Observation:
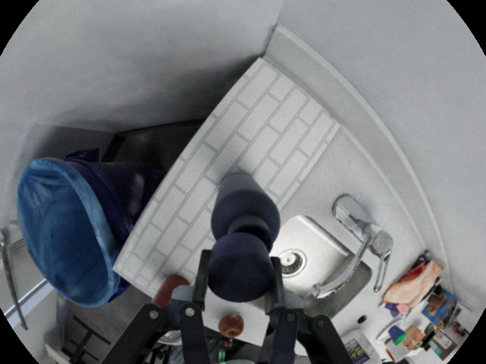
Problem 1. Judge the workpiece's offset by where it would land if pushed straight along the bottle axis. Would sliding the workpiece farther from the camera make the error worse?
Yes
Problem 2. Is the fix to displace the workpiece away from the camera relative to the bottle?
No
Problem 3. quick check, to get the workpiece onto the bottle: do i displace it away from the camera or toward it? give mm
toward the camera, 2 mm
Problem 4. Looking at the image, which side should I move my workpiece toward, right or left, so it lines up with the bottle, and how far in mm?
Right, 10 mm
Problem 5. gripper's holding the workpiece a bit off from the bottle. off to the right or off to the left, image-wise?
to the left
